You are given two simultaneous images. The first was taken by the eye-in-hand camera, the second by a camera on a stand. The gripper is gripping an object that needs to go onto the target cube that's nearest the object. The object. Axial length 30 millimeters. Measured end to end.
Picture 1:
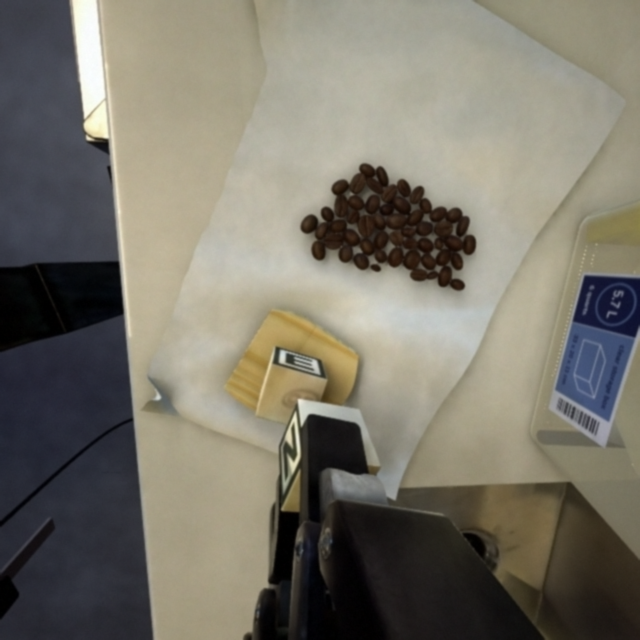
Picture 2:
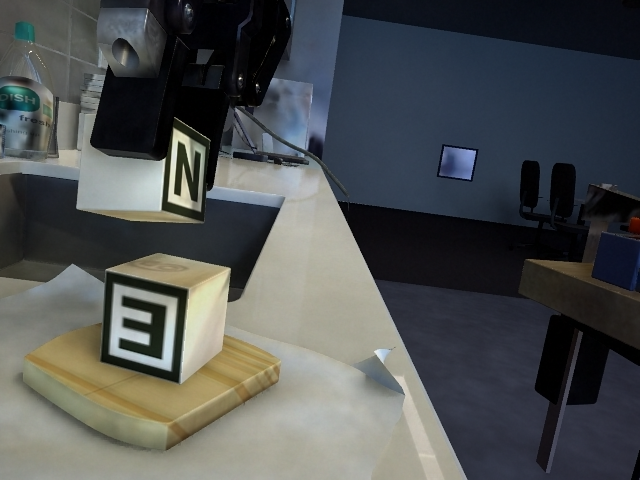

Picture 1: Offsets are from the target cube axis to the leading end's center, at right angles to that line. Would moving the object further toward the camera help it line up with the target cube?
Yes
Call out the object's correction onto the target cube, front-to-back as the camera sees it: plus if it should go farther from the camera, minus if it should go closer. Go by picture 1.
-8.8 mm
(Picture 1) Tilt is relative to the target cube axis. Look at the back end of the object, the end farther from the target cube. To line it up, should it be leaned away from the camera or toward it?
Toward it
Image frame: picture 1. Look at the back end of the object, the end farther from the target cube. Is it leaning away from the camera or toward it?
Away
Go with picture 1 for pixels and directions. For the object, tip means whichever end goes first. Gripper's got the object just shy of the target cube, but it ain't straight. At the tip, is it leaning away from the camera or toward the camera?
Toward
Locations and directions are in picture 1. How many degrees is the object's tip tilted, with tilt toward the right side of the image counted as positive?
-2°
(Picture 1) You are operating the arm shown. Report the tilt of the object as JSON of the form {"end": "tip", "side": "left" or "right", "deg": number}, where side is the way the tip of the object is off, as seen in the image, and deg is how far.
{"end": "tip", "side": "left", "deg": 2}
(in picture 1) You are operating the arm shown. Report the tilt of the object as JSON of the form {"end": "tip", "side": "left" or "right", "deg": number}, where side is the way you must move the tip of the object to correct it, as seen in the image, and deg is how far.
{"end": "tip", "side": "right", "deg": 2}
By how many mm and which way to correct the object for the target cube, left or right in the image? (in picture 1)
11.6 mm left
